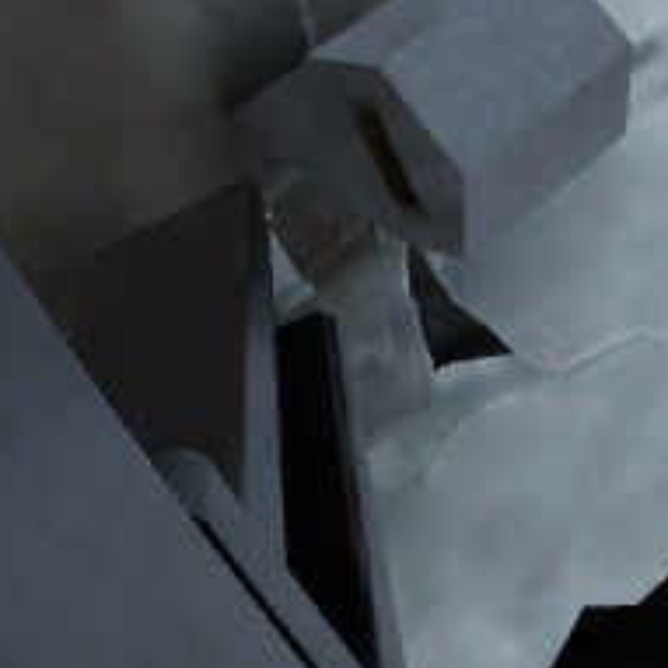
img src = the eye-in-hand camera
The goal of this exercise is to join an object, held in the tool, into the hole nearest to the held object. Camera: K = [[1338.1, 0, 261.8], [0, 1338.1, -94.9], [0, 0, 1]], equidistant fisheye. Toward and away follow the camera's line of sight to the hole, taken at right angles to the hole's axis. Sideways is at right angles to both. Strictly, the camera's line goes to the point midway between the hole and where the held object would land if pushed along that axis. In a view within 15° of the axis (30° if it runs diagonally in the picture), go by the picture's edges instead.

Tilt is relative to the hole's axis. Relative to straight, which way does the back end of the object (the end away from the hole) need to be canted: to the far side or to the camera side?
Camera side
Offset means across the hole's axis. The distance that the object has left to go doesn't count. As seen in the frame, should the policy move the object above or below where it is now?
Above
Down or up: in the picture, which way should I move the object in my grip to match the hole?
up
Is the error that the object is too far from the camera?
Yes
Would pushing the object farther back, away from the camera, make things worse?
Yes
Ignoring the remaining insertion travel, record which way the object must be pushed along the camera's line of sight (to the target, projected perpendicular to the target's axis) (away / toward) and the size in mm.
Toward, 2 mm
